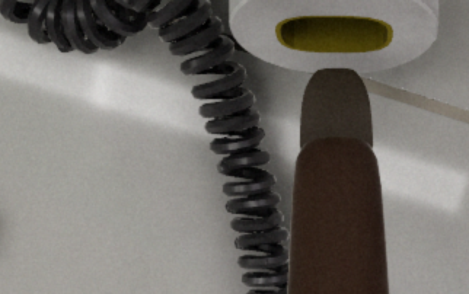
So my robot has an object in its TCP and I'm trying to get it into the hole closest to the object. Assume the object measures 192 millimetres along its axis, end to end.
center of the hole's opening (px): [334, 35]
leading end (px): [335, 70]
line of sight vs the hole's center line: 66.3 degrees
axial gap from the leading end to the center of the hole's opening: 5.7 mm
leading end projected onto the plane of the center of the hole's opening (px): [335, 43]

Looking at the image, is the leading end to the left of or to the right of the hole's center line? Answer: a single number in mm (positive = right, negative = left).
+0.3

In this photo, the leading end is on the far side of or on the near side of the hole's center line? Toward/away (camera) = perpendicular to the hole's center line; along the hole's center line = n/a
far side

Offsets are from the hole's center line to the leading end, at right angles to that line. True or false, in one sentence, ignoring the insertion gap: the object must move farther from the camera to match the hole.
False, it must not move farther from the camera.

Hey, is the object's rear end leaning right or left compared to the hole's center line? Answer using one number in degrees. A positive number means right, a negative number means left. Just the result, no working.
+0.8

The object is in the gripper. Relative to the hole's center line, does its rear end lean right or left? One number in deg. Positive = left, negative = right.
-0.8

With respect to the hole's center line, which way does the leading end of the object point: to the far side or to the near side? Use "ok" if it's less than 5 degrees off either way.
far side
